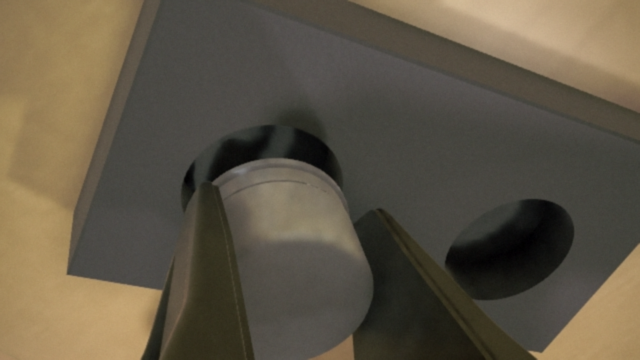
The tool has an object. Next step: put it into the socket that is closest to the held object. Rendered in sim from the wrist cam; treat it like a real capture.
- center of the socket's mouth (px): (263,193)
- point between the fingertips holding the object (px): (283,205)
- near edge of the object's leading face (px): (254,159)
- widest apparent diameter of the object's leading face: 160 px
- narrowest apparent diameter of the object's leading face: 126 px
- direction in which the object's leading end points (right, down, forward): [-0.19, -0.54, 0.82]
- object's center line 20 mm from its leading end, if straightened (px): (286,298)
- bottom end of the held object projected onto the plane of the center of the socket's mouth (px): (265,206)
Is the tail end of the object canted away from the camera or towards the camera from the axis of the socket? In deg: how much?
towards, 4°
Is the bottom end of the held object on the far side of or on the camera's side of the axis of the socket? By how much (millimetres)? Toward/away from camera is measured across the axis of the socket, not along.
far side, 3.4 mm
